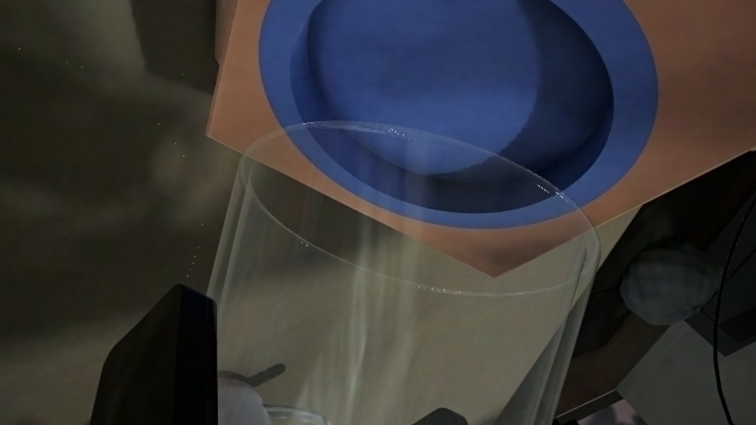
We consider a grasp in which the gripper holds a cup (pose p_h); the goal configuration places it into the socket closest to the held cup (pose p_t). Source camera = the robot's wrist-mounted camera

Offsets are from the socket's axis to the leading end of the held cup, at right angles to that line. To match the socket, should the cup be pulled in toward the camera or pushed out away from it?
Pulled in
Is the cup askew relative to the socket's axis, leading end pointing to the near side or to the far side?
Near side
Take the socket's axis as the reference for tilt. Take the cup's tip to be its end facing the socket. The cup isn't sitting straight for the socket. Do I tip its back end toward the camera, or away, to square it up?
Toward
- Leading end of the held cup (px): [409, 229]
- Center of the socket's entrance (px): [439, 119]
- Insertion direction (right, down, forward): [0.27, -0.80, 0.53]
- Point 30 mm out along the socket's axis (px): [410, 218]
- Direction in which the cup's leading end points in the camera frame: [0.26, -0.88, 0.40]
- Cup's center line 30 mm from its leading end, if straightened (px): [371, 362]
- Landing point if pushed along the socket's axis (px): [438, 129]
